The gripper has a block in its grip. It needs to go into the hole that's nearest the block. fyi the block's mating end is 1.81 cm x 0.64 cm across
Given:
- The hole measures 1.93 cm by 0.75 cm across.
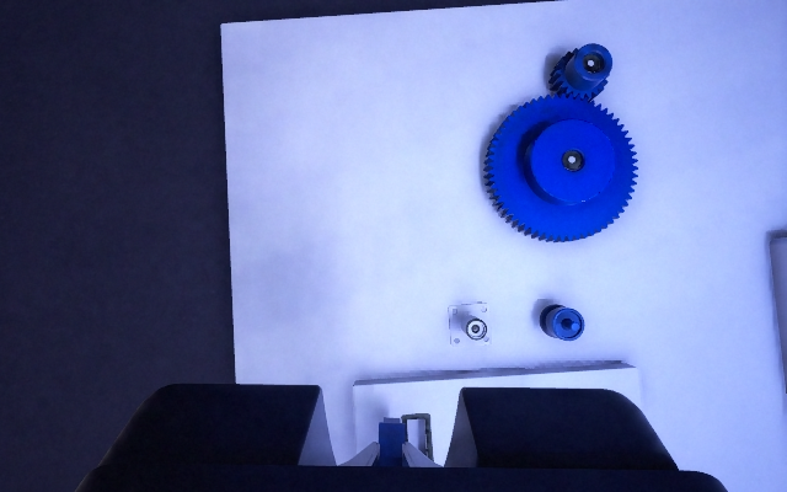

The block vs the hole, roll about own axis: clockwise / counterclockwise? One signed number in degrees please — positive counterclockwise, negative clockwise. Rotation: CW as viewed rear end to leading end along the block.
-6
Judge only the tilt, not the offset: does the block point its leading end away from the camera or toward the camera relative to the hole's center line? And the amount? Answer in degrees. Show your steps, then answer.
If it were straight, the block would be seen about 20° from end-on
It's seen about 20° from end-on
Its rear end leans 20 - 20 = 0°
So: 0 degrees
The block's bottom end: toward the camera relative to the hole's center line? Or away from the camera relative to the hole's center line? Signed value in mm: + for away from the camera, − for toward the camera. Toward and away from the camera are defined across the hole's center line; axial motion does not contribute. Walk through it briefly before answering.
Leading end at (391, 442), hole at (417, 443)
Gap along the axis ≈ 12.0 mm
Pushed straight in, it lands at (391, 431)
Its miss has a component of 13.5 px toward the camera
Scale that way ≈ 2.55 px/mm
Offset = 13.5 / 2.55 = 5.3 mm
So: -5.3
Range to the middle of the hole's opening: 19.7 cm
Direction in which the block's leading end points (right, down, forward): [0.00, 0.06, 1.00]
